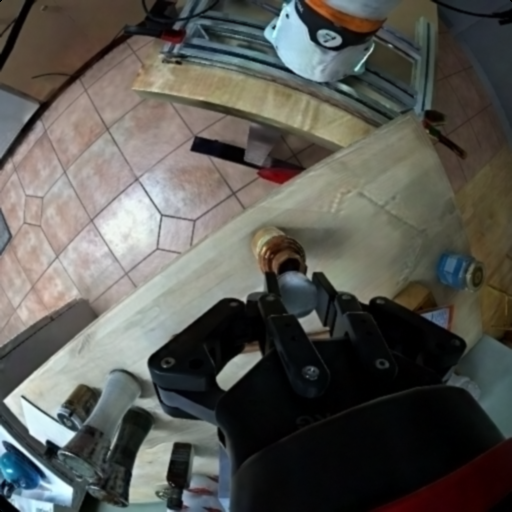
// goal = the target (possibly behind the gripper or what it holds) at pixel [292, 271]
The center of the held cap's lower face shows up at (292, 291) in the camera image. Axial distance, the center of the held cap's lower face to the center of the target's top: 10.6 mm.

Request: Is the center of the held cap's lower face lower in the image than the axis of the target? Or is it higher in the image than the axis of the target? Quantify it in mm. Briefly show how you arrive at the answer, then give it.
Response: Leading end at (292, 291), target at (292, 271)
Gap along the axis ≈ 10.6 mm
Pushed straight on, it lands at (289, 286)
Its miss has a component of 15.5 px toward the bottom of the picture
Scale that way ≈ 1.29 px/mm
Offset = 15.5 / 1.29 = 12.0 mm
So: 12.0 mm lower

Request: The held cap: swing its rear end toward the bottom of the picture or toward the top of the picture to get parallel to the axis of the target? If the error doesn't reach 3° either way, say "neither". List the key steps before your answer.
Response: Leading end at (292, 291)
20 mm back along its center line: (297, 298)
If it were straight, that would be at (298, 301)
The difference has a component of 3.0 px toward the top of the picture
At about 1.48 px/mm, that's 3.0 / 1.48 = 2.0 mm
Its rear end leans asin(2.0 / 20) = 6° that way, so its leading end points toward the bottom of the picture
So: down

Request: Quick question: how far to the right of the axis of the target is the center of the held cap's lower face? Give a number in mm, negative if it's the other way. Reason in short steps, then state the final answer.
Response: Leading end at (292, 291), target at (292, 271)
Gap along the axis ≈ 10.6 mm
Pushed straight on, it lands at (289, 286)
Its miss has a component of 2.3 px left
Scale that way ≈ 1.32 px/mm
Offset = 2.3 / 1.32 = 1.7 mm
So: -1.7
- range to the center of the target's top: 18.3 cm
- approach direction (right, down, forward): [-0.07, -0.19, 0.98]
